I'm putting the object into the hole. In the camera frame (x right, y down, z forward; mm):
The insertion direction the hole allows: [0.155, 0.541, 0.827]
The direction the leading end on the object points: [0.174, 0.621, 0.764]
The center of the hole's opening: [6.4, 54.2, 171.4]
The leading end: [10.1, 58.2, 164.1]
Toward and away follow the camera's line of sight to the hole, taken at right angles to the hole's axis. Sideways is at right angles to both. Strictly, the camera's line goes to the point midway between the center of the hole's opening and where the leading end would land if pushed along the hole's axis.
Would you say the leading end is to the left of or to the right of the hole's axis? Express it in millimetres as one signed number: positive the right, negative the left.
+1.3
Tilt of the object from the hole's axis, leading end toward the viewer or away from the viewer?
toward
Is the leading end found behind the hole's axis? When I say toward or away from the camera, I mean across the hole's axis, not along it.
no
